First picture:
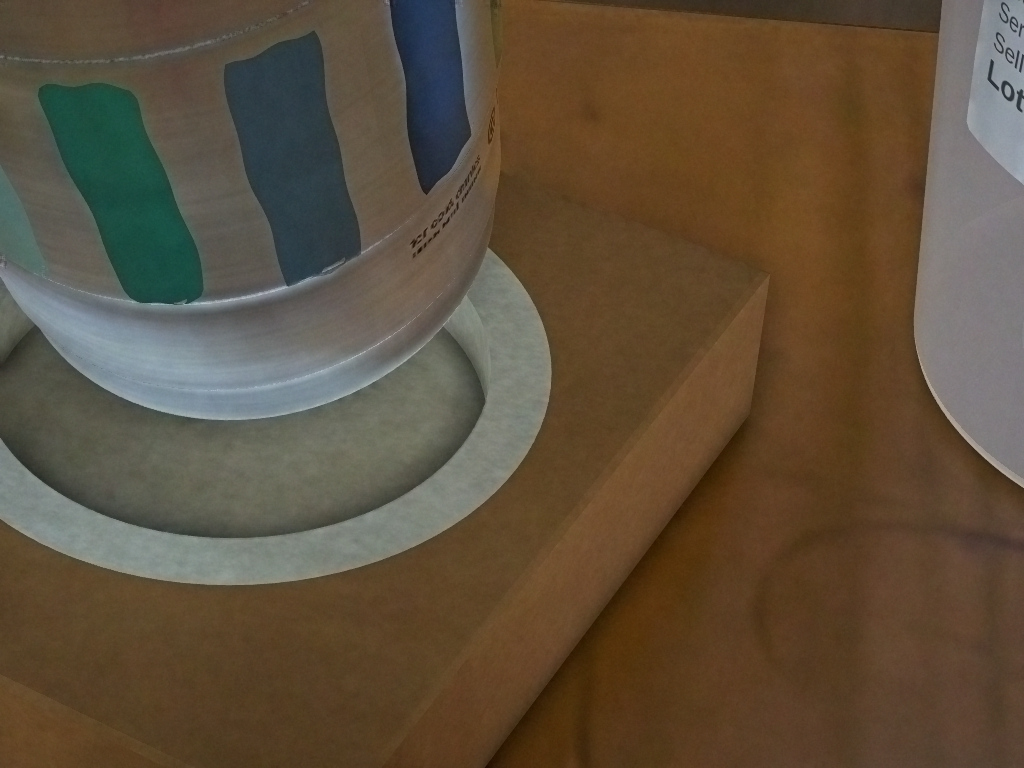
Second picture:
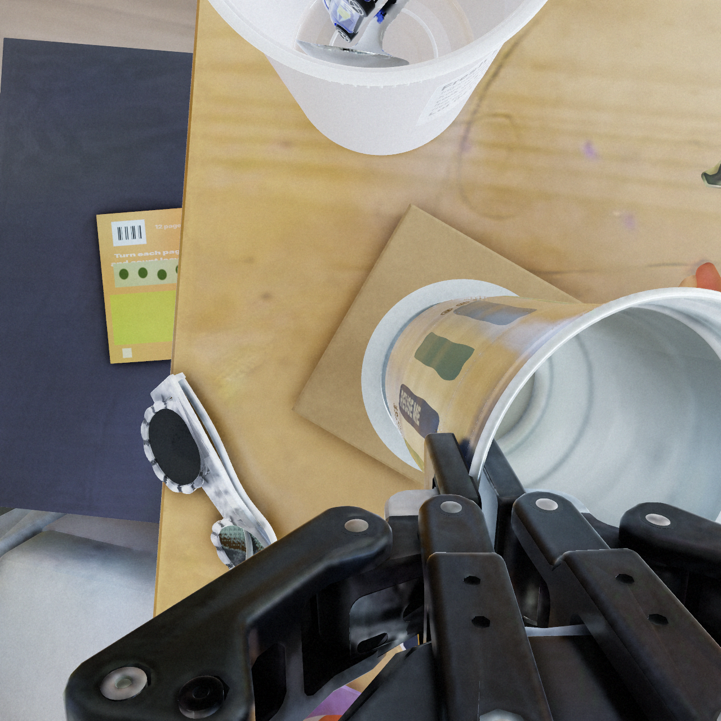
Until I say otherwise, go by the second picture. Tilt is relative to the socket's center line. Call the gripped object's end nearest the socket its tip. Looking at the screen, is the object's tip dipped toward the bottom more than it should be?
No

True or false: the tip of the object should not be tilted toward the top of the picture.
True

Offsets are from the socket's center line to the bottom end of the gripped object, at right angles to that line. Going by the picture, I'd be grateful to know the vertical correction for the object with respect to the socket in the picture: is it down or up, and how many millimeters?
Down, 2.7 mm

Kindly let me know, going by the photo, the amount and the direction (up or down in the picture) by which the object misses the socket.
Up, 2.7 mm

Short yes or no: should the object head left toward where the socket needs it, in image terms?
No

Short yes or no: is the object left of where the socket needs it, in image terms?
Yes

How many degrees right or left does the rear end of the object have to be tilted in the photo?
15° left.

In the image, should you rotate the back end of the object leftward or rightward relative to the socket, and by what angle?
Leftward, 15°
